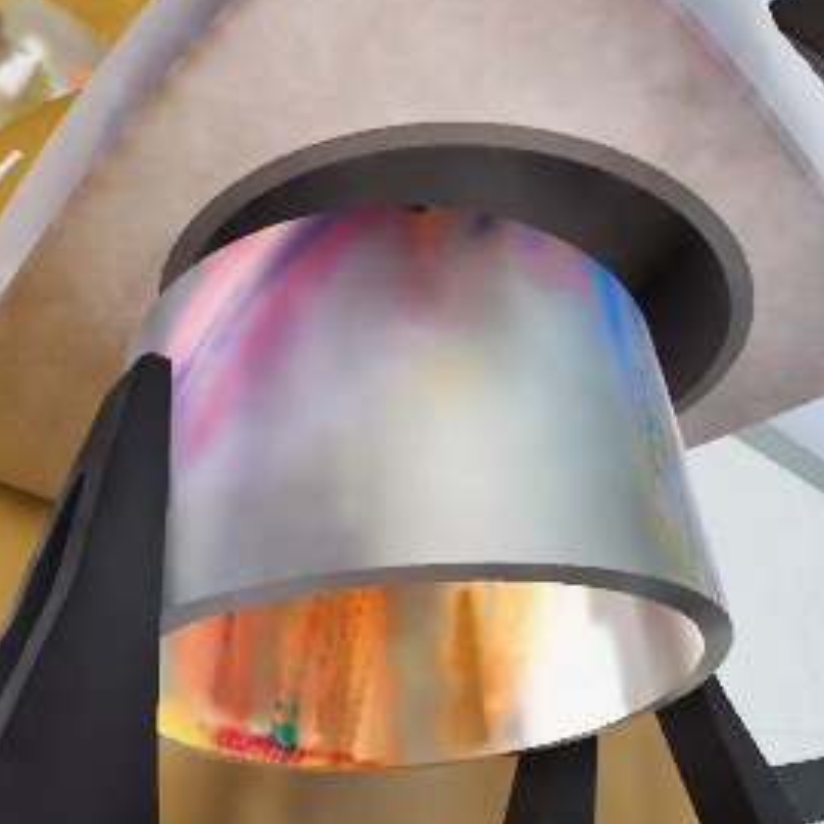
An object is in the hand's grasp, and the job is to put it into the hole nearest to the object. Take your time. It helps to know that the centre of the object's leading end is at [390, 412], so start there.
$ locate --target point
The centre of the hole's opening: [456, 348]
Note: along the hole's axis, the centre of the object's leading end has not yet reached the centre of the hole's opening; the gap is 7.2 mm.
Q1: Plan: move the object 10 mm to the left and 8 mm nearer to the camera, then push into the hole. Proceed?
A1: Not yet. That move goes the wrong way. Swing the object's rear end 5° to the left and 7° further from the camera, pivoting on its leading end. Move the object 10 mm to the right and 8 mm nearer to the camera. Then slide it straight in.
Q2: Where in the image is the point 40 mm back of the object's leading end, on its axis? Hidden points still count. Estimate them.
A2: [409, 653]
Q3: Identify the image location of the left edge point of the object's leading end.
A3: [132, 427]
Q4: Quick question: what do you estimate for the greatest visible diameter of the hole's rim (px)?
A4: 550 px
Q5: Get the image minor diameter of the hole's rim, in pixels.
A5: 321 px
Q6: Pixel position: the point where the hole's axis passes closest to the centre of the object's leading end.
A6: [456, 388]
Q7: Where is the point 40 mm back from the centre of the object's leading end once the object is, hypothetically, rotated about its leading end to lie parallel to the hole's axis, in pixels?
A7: [384, 664]
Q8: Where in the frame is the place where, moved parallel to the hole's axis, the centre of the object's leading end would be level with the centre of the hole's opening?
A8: [392, 373]
